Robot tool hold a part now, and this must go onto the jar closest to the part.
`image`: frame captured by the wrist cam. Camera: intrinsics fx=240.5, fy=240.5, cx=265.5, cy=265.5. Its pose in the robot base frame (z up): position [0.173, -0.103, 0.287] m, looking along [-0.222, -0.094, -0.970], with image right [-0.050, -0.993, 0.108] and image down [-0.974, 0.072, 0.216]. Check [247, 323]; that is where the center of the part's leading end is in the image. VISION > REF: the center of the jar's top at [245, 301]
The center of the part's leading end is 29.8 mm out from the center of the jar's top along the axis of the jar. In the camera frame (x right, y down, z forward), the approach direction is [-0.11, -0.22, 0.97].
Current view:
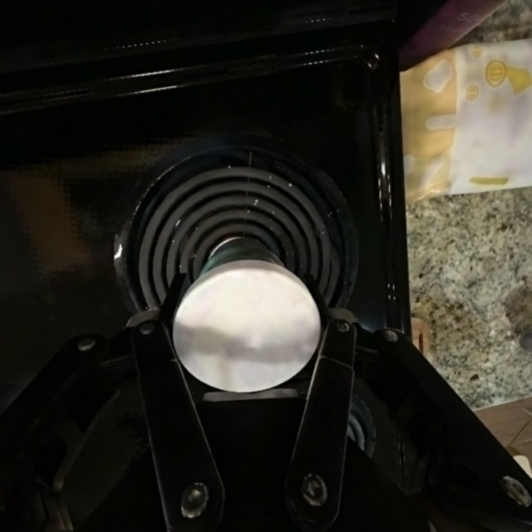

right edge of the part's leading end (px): [315, 318]
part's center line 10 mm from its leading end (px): [248, 336]
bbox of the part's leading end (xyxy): [178, 259, 314, 375]
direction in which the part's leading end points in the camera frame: [-0.08, -0.35, 0.93]
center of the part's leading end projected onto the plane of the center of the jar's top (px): [246, 301]
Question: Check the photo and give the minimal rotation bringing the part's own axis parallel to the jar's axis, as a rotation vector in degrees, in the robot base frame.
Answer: [2, 8, 0]
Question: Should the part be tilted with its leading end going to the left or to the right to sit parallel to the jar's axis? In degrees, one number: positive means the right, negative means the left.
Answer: -2
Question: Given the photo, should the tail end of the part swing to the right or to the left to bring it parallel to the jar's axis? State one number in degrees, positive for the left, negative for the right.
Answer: -2
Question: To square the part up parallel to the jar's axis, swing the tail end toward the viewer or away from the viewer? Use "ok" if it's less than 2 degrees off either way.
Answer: toward
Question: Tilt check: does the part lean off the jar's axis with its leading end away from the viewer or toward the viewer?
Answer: toward
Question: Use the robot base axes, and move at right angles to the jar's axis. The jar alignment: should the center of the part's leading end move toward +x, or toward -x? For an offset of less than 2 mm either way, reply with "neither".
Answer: neither
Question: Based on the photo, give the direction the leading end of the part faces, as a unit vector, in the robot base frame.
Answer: [0.14, -0.03, -0.99]
